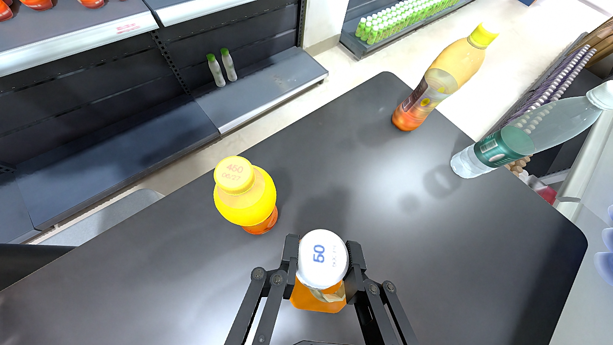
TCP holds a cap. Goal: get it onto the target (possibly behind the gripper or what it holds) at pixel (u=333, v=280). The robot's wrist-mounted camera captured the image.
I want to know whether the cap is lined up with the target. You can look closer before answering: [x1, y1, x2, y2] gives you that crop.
[250, 200, 390, 340]
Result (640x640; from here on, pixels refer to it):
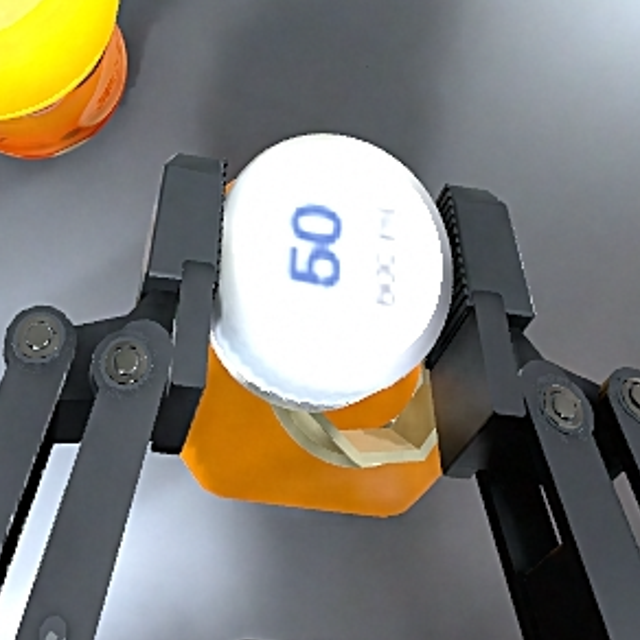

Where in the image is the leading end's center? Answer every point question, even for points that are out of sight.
[306, 284]

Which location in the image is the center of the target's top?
[383, 367]

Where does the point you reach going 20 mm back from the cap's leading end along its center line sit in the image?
[337, 250]

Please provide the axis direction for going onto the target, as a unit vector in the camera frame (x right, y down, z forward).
[-0.12, 0.39, 0.91]

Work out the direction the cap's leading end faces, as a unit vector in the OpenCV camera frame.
[-0.16, 0.59, 0.79]

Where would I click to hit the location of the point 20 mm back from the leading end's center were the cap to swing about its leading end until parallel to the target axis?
[332, 290]

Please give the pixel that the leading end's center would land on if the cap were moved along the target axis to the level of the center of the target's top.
[296, 282]

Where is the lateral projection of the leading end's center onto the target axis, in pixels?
[400, 375]

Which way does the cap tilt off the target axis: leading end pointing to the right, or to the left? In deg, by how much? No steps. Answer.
Left, 3 degrees

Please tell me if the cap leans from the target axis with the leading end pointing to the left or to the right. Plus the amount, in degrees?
Left, 3 degrees

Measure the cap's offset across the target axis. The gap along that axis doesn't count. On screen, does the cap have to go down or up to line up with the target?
Down

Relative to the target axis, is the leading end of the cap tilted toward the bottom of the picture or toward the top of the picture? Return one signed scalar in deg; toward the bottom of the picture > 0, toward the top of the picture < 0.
+14

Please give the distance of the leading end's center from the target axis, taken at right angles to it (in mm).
18.0 mm
